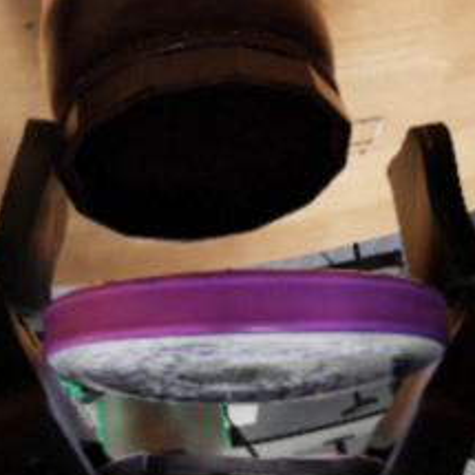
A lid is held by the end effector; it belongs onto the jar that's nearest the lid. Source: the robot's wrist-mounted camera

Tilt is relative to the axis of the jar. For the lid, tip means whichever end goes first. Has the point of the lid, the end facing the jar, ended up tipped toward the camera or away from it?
Toward the camera
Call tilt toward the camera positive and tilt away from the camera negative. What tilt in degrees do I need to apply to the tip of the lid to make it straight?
-1.6°
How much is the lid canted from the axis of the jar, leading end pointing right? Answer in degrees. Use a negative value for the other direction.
9.4
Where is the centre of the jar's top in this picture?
[207, 175]
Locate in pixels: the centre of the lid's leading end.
[245, 336]
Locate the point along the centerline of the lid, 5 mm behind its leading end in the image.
[247, 363]
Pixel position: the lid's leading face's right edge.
[441, 314]
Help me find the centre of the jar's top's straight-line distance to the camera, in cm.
12.1 cm
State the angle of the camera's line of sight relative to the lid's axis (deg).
75.1 degrees
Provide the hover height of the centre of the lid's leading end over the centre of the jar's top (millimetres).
35.0 mm
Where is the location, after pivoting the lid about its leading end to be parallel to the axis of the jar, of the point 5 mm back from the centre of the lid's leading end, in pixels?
[252, 362]
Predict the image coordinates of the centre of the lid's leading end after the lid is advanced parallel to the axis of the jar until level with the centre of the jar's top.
[211, 173]
